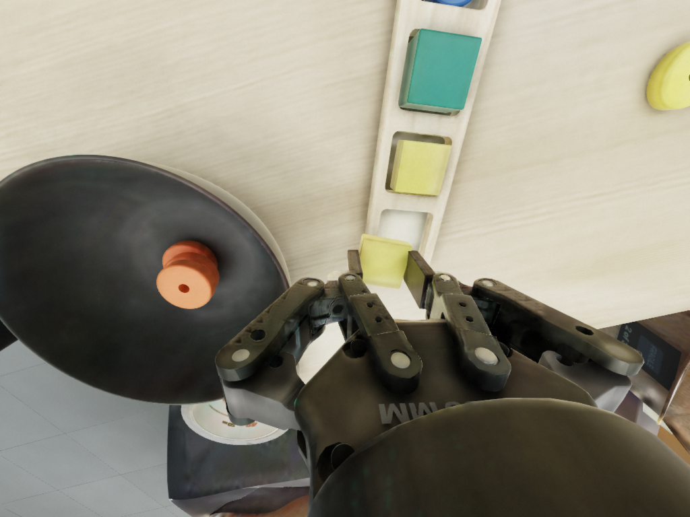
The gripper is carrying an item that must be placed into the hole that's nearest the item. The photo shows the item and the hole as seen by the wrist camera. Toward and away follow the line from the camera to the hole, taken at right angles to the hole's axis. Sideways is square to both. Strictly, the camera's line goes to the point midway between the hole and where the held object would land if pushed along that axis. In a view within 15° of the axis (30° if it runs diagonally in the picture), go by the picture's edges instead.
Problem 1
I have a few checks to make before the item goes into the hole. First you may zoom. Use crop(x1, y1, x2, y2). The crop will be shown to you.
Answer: crop(310, 170, 480, 340)
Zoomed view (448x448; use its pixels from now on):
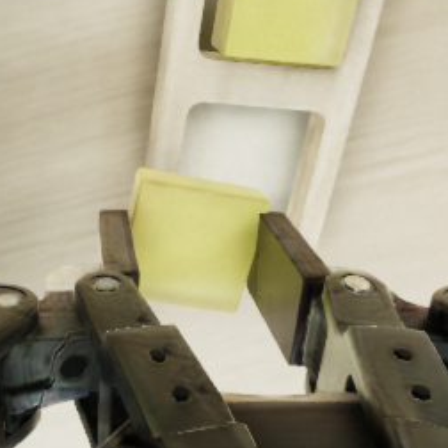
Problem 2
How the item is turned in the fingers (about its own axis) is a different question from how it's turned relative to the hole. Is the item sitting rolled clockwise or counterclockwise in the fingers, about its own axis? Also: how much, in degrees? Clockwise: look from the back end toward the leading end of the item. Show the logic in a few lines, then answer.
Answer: Across its leading end, its midline runs from [124, 223] to [243, 243]
Square in the fingers, that would run from [122, 233] to [245, 233]
So it's rolled about 10° clockwise
Final answer: Clockwise, 10 degrees
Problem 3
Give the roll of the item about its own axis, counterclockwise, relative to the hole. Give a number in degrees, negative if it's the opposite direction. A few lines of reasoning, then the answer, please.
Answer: Across its leading end, its midline runs from [124, 223] to [243, 243]
Matched to the hole, that would run from [123, 229] to [245, 238]
So it's rolled about 6° clockwise
Final answer: -6
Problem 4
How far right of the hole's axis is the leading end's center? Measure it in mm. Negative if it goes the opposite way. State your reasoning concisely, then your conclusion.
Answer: Leading end at [184, 233], hole at [245, 173]
Gap along the axis ≈ 21.4 mm
Pushed straight in, it lands at [171, 201]
Its miss has a component of 78.0 px left
Scale that way ≈ 3.51 px/mm
Offset = 78.0 / 3.51 = 22.2 mm
Final answer: -22.2
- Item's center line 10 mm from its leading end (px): [190, 249]
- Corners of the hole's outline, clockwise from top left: [188, 100], [328, 112], [296, 239], [167, 230]
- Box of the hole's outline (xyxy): [167, 100, 328, 239]
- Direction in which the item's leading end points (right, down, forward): [-0.03, -0.40, 0.92]
